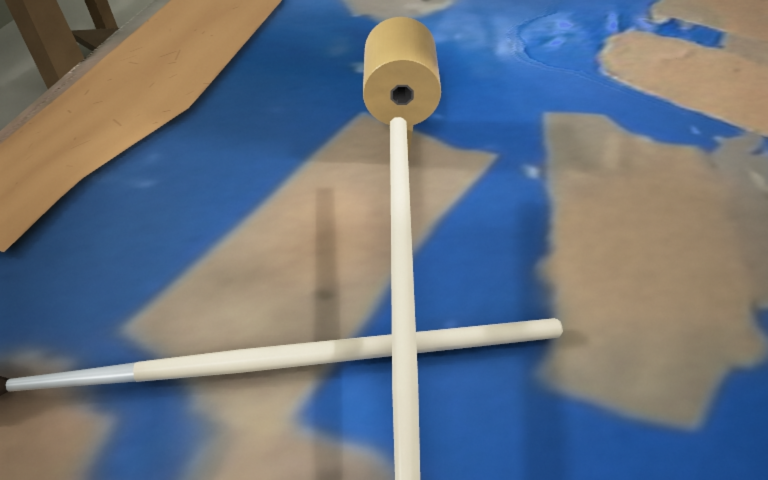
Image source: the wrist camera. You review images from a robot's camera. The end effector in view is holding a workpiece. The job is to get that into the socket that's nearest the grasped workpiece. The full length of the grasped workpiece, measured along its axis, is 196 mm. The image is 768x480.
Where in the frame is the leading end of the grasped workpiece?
(398, 122)
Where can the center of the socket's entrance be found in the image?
(402, 94)
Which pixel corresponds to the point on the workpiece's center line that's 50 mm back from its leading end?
(400, 224)
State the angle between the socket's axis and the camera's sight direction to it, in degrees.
33°
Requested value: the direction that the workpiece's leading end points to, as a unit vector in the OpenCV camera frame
[0.00, -0.79, 0.61]
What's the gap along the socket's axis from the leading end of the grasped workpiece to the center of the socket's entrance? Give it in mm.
18.9 mm
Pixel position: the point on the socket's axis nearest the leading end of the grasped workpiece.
(403, 122)
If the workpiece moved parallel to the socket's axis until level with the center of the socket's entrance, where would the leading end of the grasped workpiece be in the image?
(397, 94)
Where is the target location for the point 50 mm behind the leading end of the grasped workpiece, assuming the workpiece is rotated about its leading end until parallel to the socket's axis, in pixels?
(401, 213)
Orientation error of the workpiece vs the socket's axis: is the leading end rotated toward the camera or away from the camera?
toward
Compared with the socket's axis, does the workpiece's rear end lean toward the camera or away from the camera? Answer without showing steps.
away
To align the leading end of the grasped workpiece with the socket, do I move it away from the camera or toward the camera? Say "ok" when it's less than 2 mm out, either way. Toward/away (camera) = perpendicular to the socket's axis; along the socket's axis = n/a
ok
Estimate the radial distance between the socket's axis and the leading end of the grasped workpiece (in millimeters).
2.0 mm
